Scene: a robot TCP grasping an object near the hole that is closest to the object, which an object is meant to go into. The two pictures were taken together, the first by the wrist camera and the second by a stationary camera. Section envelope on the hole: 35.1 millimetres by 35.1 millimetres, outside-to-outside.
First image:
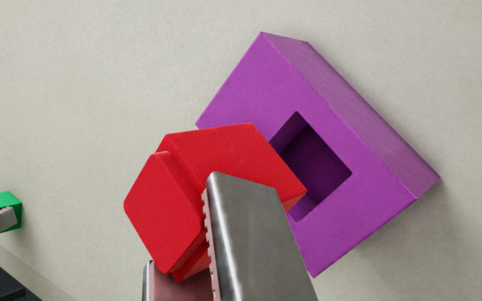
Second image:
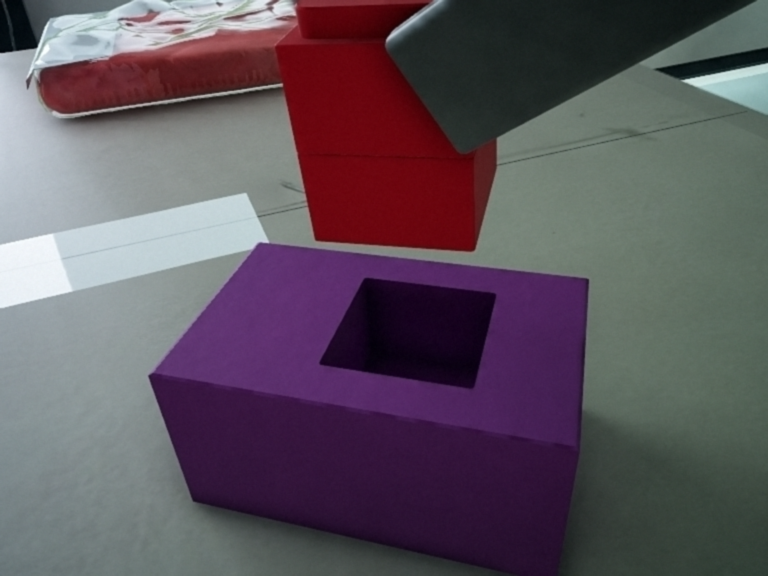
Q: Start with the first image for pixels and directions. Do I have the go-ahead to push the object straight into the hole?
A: No. Swing the object's tail end 4 degrees toward the camera, pivoting on its leading end. Then slide it straight in.
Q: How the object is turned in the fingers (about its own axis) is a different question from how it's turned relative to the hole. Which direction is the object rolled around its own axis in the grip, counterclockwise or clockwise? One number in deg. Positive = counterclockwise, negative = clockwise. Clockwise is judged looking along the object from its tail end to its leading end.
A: -1
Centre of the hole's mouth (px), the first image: [296, 168]
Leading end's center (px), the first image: [254, 183]
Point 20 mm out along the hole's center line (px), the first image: [272, 176]
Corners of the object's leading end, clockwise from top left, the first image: [251, 121], [308, 190], [256, 242], [209, 177]
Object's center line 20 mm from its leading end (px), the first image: [215, 195]
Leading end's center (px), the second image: [410, 202]
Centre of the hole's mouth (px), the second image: [412, 326]
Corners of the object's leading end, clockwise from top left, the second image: [359, 163], [497, 168], [474, 252], [313, 241]
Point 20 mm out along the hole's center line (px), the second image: [410, 256]
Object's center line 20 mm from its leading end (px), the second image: [402, 112]
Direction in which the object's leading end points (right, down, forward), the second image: [0.10, 0.77, 0.62]
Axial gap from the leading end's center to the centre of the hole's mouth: 3.33 cm
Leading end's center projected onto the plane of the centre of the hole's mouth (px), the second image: [414, 326]
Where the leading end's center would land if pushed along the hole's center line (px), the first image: [297, 168]
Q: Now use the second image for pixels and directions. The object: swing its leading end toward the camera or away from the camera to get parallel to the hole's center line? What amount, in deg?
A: 3 degrees toward
